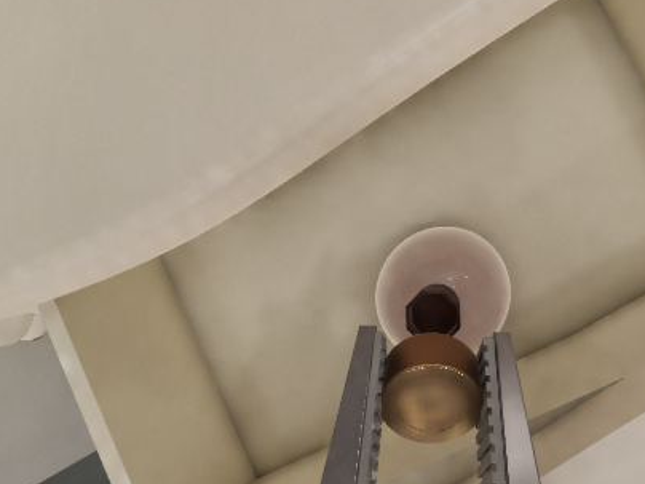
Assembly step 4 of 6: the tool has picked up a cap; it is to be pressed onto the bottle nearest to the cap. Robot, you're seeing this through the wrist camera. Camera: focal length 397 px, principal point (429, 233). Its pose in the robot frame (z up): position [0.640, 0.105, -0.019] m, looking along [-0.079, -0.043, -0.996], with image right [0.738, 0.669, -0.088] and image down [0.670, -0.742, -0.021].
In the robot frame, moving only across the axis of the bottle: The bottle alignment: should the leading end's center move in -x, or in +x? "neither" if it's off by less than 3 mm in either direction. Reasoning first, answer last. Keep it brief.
Move right ≈ -2.7 mm, along [0.74, 0.67, 0.00]
Move down in the image ≈ -8.7 mm, along [0.67, -0.74, 0.00]
x: -2.7 × 0.74 + -8.7 × 0.67 = -7.8 mm
Answer: -x
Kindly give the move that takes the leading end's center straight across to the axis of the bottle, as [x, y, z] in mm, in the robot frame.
[-7.9, 4.6, 0.0]
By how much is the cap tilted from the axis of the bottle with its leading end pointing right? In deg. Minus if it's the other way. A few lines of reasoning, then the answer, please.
Leading end at (431, 370)
10 mm back along its center line: (431, 395)
If it were straight, that would be at (428, 381)
The difference has a component of 2.8 px right
At about 3.5 px/mm, that's 2.8 / 3.5 = 0.8 mm
Its rear end leans asin(0.8 / 10) = 5° that way, so its leading end points left
Answer: -5
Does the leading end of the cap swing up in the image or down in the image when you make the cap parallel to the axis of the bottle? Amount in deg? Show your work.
Leading end at (431, 370)
10 mm back along its center line: (431, 395)
If it were straight, that would be at (428, 381)
The difference has a component of 14.8 px down in the image
At about 3.54 px/mm, that's 14.8 / 3.54 = 4.2 mm
Its rear end leans asin(4.2 / 10) = 25° that way, so its leading end points up in the image
Answer: 25° down
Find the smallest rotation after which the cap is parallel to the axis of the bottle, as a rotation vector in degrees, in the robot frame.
[-15, -20, 0]
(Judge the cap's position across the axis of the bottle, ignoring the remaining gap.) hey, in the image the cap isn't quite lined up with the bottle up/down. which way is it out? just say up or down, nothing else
down
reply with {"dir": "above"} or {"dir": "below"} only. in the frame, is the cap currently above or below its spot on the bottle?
{"dir": "below"}
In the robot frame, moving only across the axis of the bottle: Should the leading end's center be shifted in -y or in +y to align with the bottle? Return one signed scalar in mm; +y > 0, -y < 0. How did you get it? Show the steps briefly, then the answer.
Move right ≈ -2.7 mm, along [0.74, 0.67, 0.00]
Move down in the image ≈ -8.7 mm, along [0.67, -0.74, 0.00]
y: -2.7 × 0.67 + -8.7 × -0.74 = 4.6 mm
Answer: 4.6
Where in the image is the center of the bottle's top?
(432, 317)
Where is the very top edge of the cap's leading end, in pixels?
(431, 331)
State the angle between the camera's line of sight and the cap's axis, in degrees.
42
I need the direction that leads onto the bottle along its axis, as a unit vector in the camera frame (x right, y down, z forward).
[0.09, 0.02, 1.00]
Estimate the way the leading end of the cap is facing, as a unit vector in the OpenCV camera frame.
[0.00, -0.40, 0.92]
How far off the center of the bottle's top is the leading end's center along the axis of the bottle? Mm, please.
Can't tell exactly from nearly end-on: about 34 to 51 mm. A side view would help.
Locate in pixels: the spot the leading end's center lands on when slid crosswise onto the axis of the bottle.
(422, 341)
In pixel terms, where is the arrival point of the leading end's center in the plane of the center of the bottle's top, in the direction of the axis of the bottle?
(439, 338)
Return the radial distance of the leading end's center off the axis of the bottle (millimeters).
9.1
